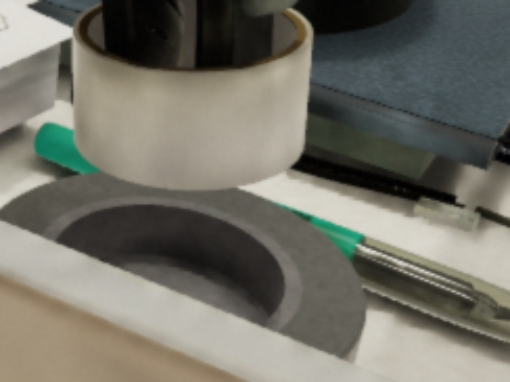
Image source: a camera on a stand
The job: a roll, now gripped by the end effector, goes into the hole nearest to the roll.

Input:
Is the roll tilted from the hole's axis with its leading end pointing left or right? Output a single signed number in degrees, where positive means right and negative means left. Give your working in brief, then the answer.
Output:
Leading end at [186, 136]
20 mm back along its center line: [190, 42]
If it were straight, that would be at [200, 44]
The difference has a component of 10.7 px left
At about 5.34 px/mm, that's 10.7 / 5.34 = 2.0 mm
Its top leans asin(2.0 / 20) = 6° that way, so its leading end points right
Final answer: +6
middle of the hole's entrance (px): [166, 266]
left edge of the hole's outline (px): [52, 247]
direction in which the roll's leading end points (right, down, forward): [0.05, 0.90, 0.43]
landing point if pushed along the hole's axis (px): [167, 264]
